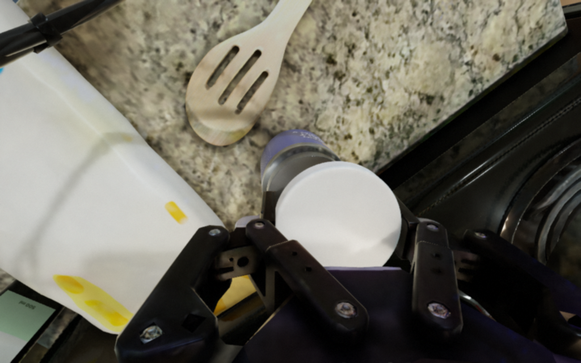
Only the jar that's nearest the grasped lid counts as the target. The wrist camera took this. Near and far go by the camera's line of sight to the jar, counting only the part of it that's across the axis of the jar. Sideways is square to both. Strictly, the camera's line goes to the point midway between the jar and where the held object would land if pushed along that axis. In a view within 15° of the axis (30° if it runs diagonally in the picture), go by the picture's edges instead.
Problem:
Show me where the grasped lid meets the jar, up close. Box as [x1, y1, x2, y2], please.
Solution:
[210, 80, 430, 300]
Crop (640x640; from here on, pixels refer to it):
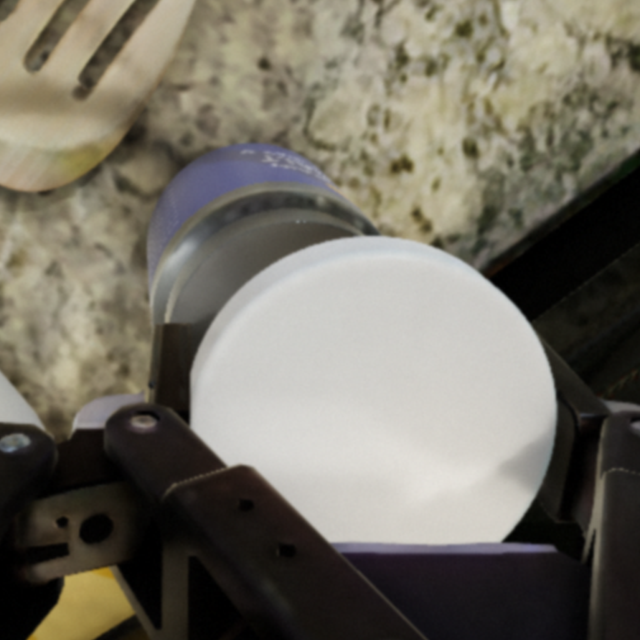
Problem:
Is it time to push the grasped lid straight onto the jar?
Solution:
Not yet. Swing the grasped lid's rear end 7° further from the camera, pivoting on its leading end. Move the grasped lid 6 mm to the left. Then slide it straight on.
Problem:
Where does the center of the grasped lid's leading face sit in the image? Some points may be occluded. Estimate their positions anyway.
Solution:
(362, 411)
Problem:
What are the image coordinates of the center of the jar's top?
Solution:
(293, 345)
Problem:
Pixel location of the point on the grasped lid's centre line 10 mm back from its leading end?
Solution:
(374, 434)
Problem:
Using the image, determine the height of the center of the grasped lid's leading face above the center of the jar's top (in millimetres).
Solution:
37 mm
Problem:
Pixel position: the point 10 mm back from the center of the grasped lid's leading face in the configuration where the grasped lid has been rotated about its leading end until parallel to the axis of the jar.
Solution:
(378, 438)
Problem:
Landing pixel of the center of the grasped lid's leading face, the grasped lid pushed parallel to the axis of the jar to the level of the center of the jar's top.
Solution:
(317, 332)
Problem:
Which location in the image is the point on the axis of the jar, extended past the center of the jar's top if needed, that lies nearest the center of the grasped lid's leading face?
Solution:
(333, 426)
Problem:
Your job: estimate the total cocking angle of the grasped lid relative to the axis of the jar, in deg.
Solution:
7°
